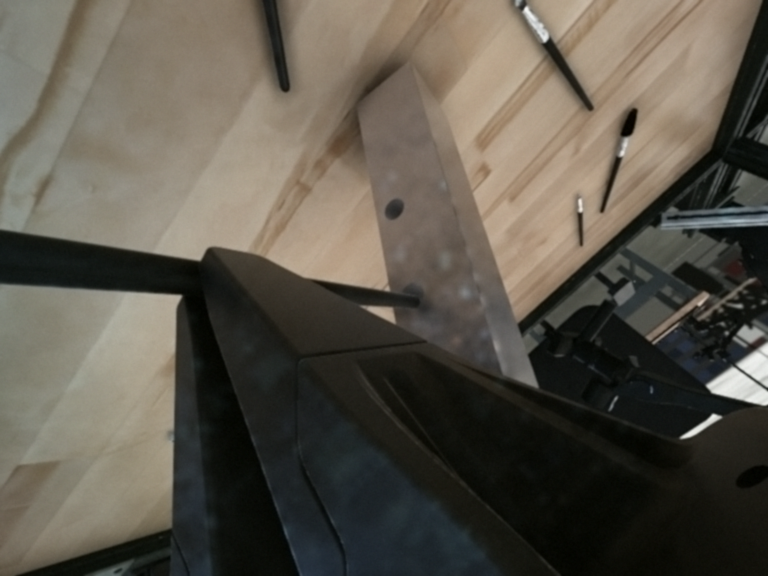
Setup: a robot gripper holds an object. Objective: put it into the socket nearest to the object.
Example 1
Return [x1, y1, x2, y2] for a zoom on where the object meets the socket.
[350, 270, 450, 370]
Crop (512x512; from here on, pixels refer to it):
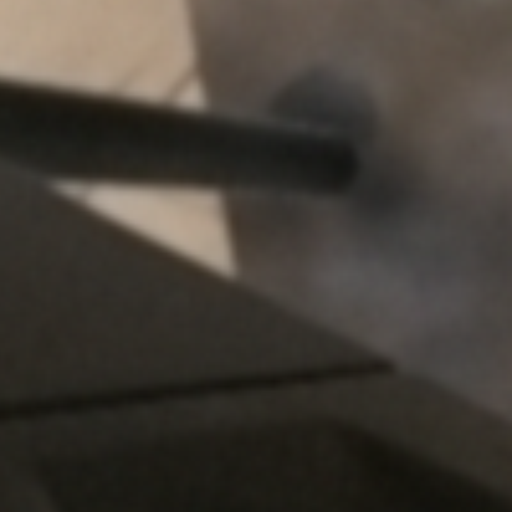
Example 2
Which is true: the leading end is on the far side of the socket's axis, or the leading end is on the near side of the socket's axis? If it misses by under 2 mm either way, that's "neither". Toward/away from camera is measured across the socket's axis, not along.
near side
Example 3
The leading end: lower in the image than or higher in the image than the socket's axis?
lower
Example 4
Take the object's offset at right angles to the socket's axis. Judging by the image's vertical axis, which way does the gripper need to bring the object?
Up
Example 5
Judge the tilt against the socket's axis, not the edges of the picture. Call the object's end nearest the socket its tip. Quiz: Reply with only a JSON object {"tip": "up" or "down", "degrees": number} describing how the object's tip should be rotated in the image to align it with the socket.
{"tip": "down", "degrees": 8}
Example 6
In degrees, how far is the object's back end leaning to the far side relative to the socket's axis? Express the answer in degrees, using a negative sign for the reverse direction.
-5
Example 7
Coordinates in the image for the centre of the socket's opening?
[318, 131]
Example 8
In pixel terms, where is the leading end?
[344, 166]
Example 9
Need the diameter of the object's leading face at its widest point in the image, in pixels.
60
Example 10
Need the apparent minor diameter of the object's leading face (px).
52
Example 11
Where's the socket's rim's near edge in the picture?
[372, 154]
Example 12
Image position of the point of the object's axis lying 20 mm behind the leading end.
[191, 150]
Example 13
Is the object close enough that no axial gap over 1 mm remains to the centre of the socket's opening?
yes
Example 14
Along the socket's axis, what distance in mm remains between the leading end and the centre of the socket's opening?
0.6 mm
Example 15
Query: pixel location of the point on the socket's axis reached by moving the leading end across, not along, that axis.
[314, 129]
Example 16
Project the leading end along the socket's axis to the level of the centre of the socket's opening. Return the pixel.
[348, 167]
